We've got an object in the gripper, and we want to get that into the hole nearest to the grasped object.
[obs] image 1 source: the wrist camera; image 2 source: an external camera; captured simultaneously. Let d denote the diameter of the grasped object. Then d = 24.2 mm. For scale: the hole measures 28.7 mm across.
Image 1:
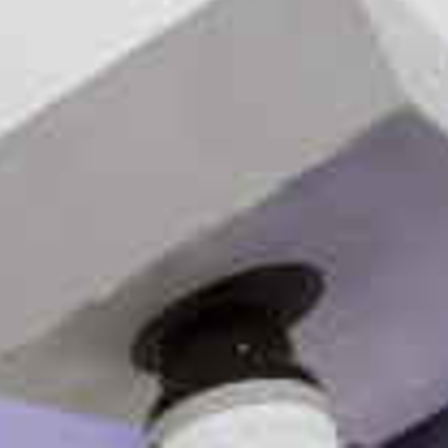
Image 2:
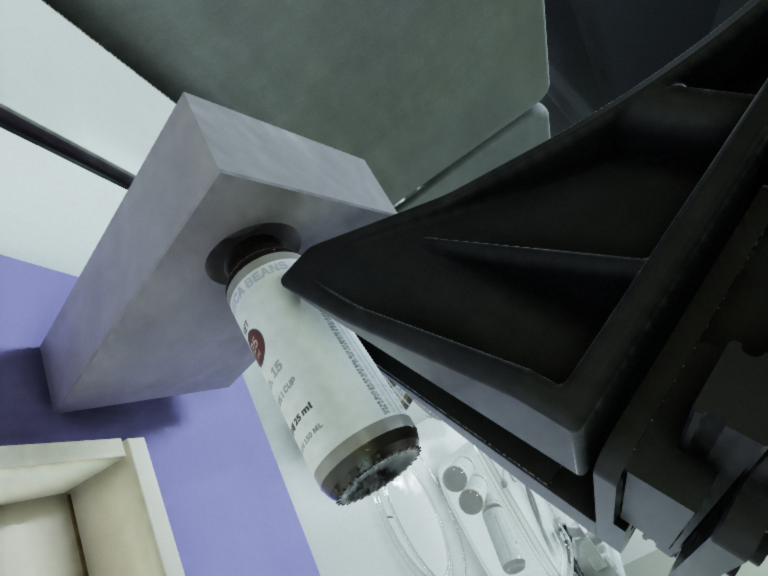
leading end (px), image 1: (222, 340)
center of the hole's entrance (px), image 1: (229, 320)
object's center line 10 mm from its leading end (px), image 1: (235, 421)
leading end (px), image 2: (255, 259)
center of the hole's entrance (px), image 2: (255, 255)
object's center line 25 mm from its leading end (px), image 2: (291, 322)
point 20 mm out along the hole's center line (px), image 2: (280, 312)
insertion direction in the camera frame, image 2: [-0.46, -0.80, 0.39]
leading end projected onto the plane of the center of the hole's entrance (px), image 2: (252, 253)
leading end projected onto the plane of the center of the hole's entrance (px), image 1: (218, 324)
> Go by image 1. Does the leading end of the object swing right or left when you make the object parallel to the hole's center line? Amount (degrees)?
left, 8°
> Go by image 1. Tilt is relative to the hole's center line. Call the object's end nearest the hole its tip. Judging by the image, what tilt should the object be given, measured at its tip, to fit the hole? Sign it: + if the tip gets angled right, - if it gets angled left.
-8°
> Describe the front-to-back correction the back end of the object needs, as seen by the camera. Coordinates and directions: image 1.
Leaning away from the camera
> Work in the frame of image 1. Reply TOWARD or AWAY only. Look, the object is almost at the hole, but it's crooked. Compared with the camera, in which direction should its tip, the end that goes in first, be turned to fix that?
TOWARD
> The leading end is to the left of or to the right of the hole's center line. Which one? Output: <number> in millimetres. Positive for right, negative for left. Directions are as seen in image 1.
-1.6
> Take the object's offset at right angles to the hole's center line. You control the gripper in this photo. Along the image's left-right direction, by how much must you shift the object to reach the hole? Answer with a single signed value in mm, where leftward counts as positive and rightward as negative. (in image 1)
-1.6 mm
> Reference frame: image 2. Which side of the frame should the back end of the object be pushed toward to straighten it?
Left
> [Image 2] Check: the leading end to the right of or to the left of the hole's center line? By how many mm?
left, 0.4 mm
